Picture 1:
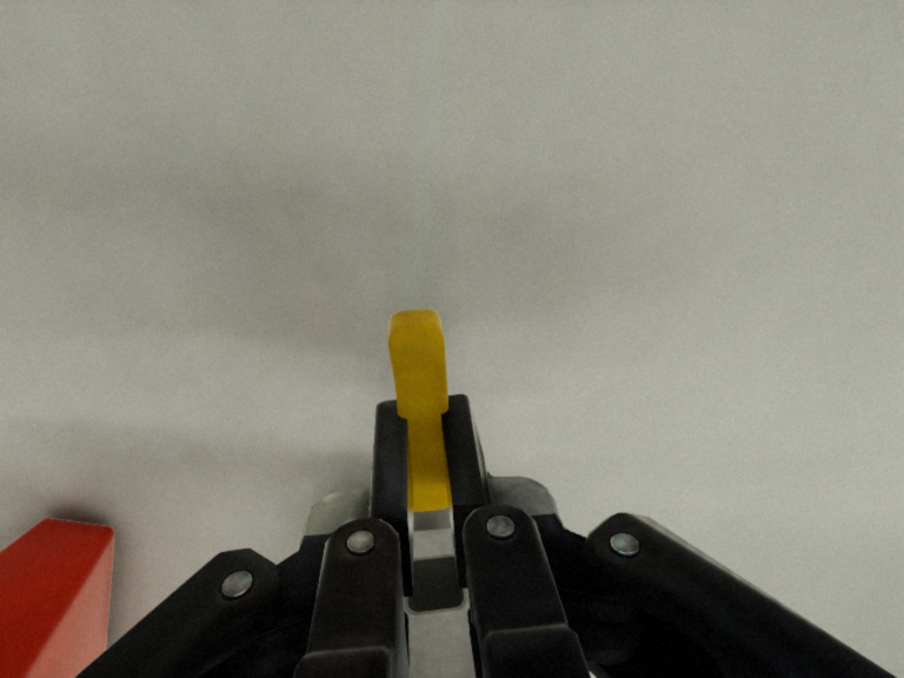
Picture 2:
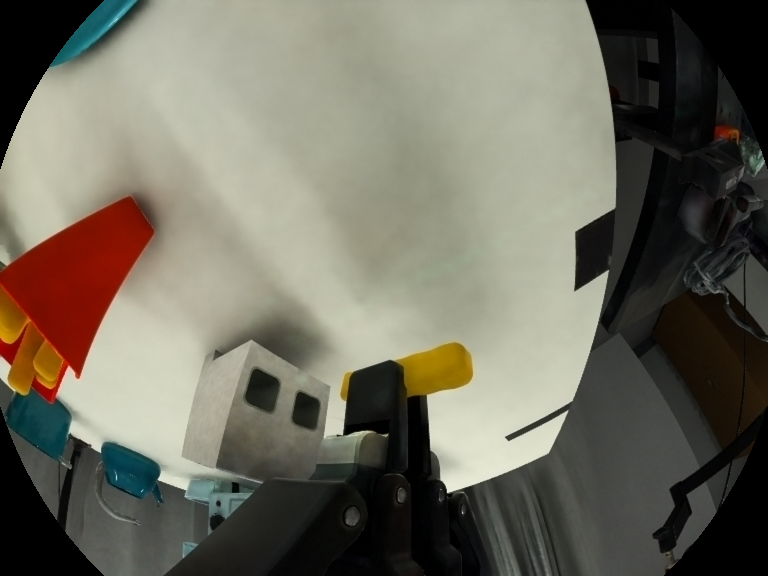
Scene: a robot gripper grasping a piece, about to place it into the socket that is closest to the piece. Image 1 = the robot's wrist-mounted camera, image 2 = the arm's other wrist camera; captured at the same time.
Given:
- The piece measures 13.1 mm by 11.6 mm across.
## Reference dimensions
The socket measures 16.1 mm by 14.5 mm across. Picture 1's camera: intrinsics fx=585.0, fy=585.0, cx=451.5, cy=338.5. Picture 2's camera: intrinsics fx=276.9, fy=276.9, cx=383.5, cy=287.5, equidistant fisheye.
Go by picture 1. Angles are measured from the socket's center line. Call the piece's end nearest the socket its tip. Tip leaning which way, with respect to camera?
Away from the camera.

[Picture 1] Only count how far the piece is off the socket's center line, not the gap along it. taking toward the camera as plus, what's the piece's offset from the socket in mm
-6.2 mm

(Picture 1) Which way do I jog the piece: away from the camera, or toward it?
toward
